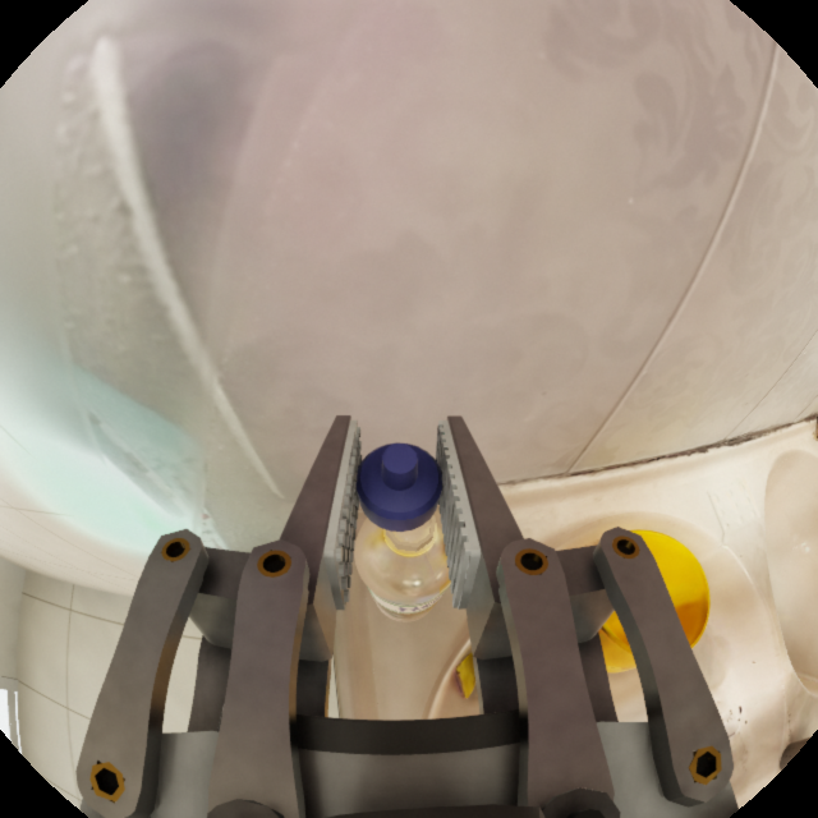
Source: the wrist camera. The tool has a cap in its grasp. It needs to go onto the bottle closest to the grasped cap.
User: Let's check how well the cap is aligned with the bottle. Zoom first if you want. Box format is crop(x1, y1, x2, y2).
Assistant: crop(310, 440, 470, 600)
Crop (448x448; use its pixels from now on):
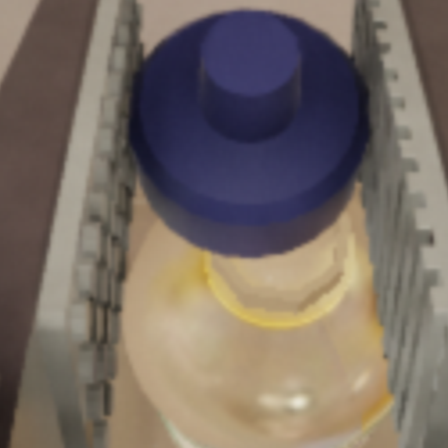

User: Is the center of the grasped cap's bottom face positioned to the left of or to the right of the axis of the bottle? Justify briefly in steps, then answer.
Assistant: Bottom at (248, 151), bottle at (281, 235)
Gap along the axis ≈ 30.9 mm
Pushed straight on, it lands at (249, 242)
Its miss has a component of 31.8 px to the left
Scale that way ≈ 7.28 px/mm
Offset = 31.8 / 7.28 = 4.4 mm
Answer: Left
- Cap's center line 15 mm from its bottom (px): (249, 88)
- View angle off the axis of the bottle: 20°
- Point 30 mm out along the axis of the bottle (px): (288, 145)
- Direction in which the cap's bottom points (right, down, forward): [-0.03, 0.62, 0.79]
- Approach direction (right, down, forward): [-0.02, 0.61, 0.79]
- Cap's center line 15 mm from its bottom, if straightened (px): (247, 88)
